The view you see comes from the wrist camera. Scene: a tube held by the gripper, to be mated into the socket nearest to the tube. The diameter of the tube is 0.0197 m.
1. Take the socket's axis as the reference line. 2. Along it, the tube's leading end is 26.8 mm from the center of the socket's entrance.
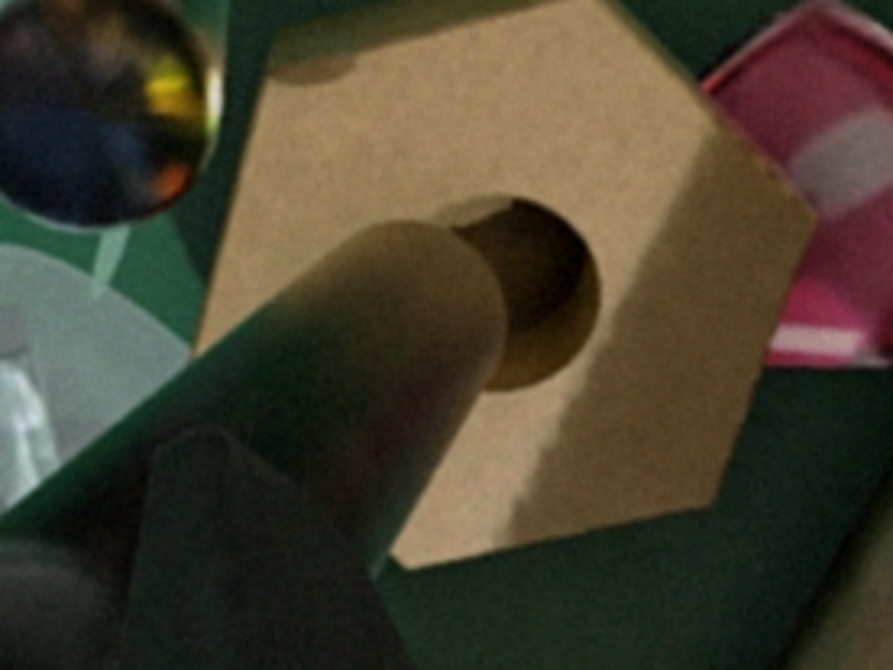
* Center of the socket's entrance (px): (493, 295)
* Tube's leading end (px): (407, 316)
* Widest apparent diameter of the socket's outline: 214 px
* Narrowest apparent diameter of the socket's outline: 198 px
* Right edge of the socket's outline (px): (601, 287)
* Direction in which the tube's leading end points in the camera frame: [0.29, -0.14, 0.95]
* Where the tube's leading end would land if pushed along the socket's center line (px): (406, 232)
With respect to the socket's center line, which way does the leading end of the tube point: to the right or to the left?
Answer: Right
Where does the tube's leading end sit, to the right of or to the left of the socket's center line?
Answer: Left
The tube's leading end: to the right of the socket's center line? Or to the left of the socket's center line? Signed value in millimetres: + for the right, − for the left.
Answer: -9.2
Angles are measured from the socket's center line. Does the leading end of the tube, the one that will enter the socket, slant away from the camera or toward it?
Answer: away
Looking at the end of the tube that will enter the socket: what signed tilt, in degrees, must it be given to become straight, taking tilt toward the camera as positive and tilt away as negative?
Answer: 9°
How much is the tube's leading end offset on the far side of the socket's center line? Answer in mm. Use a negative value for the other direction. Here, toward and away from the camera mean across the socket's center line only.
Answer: -8.4
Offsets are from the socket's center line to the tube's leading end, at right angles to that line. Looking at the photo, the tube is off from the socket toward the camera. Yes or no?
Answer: Yes
